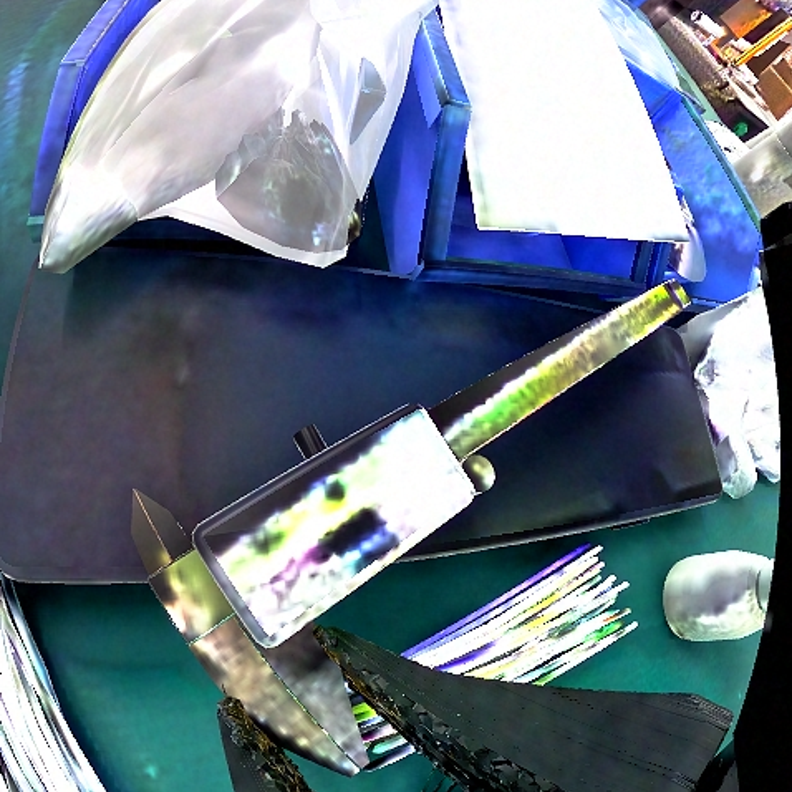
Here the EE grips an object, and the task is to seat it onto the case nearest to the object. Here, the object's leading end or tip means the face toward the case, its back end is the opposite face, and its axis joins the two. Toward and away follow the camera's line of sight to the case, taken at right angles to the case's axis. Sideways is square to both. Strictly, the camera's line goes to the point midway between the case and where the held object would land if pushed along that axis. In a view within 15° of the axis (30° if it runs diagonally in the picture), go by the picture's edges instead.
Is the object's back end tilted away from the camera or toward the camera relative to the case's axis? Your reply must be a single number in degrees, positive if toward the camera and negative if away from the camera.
0
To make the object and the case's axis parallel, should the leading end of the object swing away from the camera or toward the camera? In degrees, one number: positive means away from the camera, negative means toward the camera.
0
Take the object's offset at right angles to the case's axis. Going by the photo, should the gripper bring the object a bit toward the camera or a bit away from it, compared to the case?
A bit toward the camera, 12.2 mm.
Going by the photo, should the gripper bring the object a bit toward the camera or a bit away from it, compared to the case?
A bit toward the camera, 12.2 mm.
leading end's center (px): (542, 392)
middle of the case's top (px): (459, 400)
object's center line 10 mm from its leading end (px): (561, 381)
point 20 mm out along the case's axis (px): (488, 378)
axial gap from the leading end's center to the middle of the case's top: 24.2 mm
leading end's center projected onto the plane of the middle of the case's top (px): (503, 416)
